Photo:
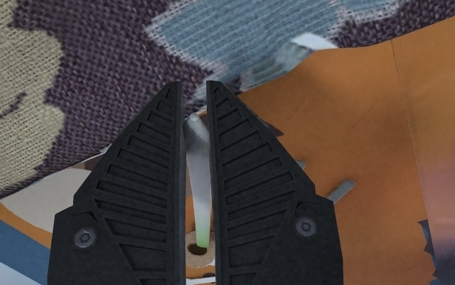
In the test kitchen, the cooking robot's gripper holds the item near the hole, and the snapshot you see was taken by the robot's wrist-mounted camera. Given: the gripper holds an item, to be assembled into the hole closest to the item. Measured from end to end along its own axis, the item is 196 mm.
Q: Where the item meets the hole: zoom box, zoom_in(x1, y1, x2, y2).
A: zoom_in(150, 185, 250, 285)
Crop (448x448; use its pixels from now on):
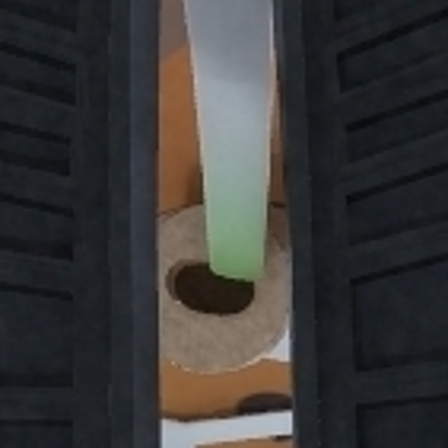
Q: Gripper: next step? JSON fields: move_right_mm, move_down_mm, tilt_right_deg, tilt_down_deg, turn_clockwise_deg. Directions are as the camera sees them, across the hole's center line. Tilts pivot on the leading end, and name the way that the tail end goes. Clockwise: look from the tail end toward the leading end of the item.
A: {"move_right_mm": -4.3, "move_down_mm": 2.5, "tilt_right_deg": -2, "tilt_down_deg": 8, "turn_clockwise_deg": 0}
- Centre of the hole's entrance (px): (210,287)
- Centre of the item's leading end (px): (236,271)
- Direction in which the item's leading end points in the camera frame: [-0.04, 0.41, 0.91]
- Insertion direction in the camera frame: [0.00, 0.28, 0.96]
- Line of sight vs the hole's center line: 4°
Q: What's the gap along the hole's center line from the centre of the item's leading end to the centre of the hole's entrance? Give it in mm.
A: Unclear from nearly end-on: roughly 0 to 13 mm. A look from the side would help.
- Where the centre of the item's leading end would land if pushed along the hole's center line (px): (237,271)
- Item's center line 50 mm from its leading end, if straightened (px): (214,255)
